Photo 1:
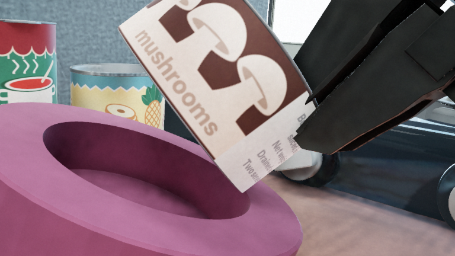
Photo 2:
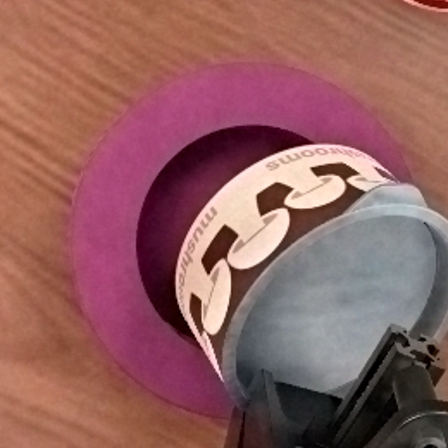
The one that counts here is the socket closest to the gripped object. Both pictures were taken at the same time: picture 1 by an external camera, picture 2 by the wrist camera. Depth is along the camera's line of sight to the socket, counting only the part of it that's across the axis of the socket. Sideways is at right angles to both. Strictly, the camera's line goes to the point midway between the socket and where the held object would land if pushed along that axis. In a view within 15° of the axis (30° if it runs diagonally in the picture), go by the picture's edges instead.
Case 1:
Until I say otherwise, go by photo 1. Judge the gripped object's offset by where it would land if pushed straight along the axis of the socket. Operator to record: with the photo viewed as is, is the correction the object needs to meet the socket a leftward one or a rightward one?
Leftward
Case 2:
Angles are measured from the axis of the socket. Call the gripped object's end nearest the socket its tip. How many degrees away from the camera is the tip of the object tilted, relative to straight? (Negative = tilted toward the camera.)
-6.5°
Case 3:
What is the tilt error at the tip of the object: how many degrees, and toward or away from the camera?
6.5° toward the camera
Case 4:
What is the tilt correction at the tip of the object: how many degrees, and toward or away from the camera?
6.5° away from the camera
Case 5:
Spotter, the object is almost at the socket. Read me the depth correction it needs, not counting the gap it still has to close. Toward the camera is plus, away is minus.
+5 mm
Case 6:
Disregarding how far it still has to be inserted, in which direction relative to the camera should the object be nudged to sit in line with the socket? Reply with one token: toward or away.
toward
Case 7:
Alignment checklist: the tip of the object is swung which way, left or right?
left
